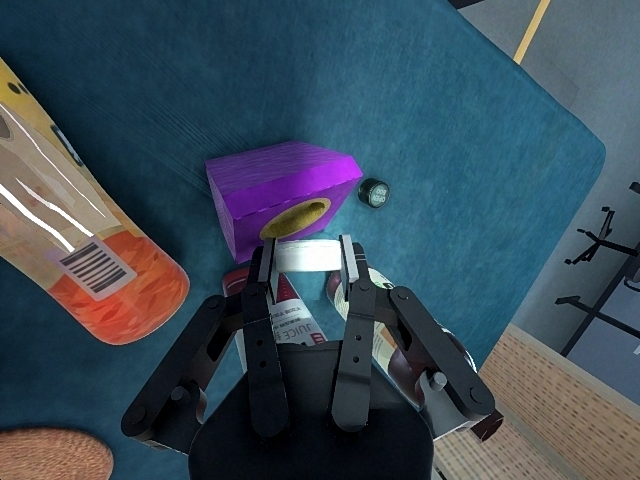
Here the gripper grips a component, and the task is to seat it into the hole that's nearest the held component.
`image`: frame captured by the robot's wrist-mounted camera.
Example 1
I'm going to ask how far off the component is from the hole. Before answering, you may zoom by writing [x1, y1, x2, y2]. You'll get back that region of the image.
[250, 170, 360, 280]
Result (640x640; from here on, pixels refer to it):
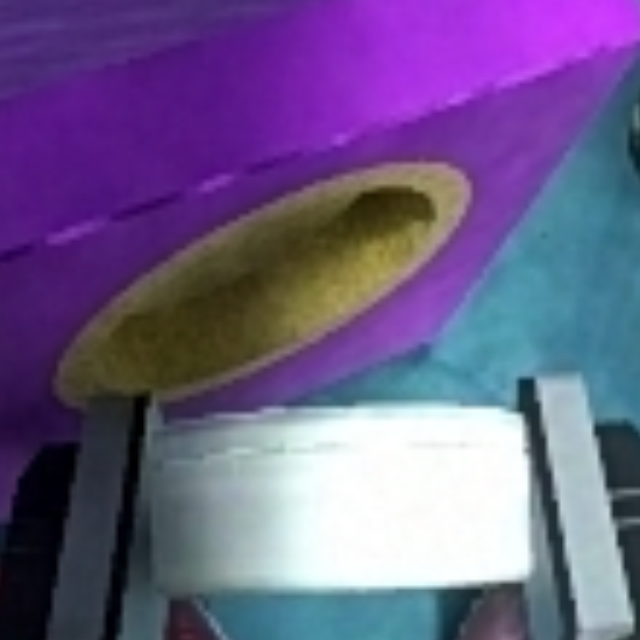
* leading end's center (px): (338, 426)
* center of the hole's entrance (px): (268, 295)
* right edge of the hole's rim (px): (434, 208)
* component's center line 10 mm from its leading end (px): (342, 518)
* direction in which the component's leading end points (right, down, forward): [-0.05, -0.99, 0.11]
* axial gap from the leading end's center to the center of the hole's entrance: 17 mm
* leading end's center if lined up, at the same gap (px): (338, 426)
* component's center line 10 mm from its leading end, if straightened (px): (381, 507)
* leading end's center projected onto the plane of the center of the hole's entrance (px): (268, 296)
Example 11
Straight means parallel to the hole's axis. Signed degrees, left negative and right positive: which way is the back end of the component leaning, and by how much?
-26°
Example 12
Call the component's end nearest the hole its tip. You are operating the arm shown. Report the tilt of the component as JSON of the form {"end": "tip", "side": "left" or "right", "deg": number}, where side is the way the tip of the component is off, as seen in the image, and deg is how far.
{"end": "tip", "side": "right", "deg": 26}
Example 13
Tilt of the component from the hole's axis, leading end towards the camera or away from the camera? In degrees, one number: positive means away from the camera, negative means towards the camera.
-6
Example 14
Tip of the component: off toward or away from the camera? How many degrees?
Toward, 6°
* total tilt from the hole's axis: 26 degrees
